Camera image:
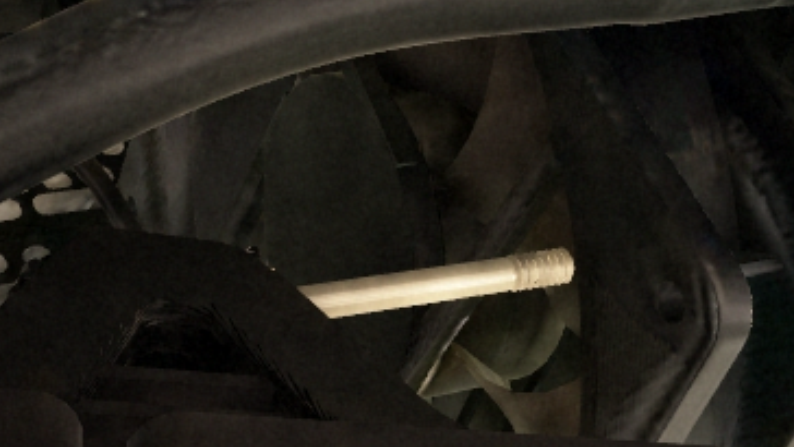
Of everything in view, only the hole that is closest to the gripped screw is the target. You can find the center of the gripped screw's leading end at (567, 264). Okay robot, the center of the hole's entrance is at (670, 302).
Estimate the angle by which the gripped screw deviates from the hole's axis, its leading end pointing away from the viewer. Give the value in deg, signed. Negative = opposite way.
-1
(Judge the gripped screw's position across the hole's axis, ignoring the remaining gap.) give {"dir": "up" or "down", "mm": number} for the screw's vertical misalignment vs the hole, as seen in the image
{"dir": "up", "mm": 5.3}
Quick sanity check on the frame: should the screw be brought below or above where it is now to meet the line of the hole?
Below
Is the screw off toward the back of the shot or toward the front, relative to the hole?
Toward the back
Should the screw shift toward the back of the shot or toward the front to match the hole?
Toward the front
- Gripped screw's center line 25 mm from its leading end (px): (328, 300)
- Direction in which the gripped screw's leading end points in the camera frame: [0.86, -0.04, 0.51]
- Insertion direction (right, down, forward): [0.85, -0.06, 0.53]
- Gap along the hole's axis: 9.2 mm
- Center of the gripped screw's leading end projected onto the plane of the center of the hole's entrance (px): (645, 251)
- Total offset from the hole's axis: 5.9 mm
